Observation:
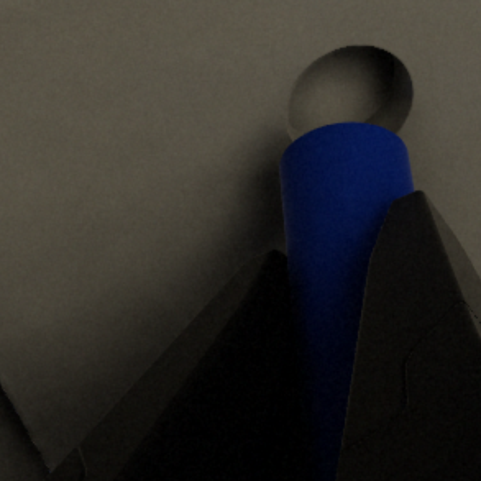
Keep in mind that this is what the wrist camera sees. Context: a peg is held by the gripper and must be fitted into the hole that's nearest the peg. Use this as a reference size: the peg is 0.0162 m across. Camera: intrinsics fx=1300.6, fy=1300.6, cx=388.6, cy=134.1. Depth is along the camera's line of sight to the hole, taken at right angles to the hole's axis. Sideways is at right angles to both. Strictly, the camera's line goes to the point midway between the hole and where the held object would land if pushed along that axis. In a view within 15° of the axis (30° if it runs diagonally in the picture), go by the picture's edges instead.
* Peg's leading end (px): [343, 160]
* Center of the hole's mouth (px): [350, 105]
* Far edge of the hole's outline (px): [377, 151]
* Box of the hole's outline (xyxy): [286, 47, 412, 161]
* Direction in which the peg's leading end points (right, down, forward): [-0.12, -0.78, 0.62]
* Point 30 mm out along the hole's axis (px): [434, 239]
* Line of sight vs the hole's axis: 36 degrees
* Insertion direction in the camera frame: [-0.34, -0.51, 0.79]

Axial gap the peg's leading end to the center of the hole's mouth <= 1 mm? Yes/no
No
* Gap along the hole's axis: 8 mm
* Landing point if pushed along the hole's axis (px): [325, 128]

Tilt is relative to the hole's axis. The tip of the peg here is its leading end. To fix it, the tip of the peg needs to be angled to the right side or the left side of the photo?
It needs to be angled to the left side.

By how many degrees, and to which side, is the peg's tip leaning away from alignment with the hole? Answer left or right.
18 degrees, right

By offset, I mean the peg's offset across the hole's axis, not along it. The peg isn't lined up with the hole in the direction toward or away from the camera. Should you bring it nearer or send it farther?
Nearer

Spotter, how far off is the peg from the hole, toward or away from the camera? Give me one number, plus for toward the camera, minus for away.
-1 mm

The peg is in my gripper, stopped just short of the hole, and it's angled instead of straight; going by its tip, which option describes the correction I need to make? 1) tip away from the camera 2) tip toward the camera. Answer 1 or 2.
1

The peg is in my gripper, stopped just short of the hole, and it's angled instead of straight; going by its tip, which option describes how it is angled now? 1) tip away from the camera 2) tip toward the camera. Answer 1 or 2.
2
